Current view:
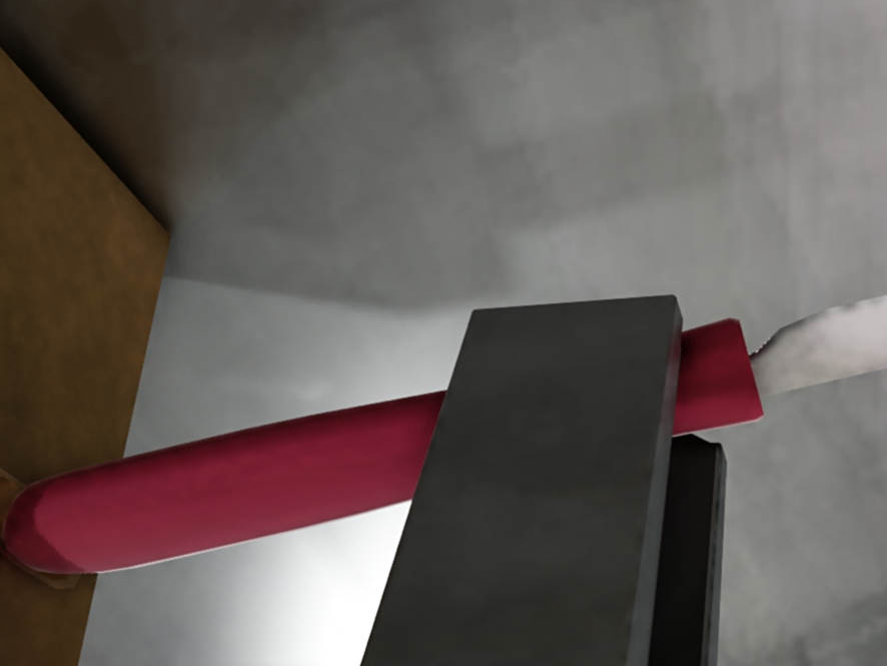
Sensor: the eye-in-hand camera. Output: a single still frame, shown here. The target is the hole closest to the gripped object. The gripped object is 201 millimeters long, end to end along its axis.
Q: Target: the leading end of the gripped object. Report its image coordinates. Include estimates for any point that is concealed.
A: (14, 541)

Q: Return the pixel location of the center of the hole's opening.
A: (28, 529)

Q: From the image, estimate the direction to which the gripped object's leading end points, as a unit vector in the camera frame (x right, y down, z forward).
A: [-0.95, 0.24, 0.19]

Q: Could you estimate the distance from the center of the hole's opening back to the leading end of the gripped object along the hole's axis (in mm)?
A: 1 mm

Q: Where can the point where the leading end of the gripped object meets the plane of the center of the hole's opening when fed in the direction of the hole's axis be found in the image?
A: (8, 542)

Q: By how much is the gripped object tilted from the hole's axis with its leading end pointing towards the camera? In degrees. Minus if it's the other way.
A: +3

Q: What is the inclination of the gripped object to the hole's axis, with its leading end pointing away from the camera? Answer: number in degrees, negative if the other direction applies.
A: -3

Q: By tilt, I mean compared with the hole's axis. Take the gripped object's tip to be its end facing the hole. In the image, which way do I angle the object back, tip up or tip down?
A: Tip up

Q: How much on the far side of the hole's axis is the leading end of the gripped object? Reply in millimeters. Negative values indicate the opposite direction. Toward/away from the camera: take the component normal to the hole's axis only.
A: -4

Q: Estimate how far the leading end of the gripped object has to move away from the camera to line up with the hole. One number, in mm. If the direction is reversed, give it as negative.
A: +4
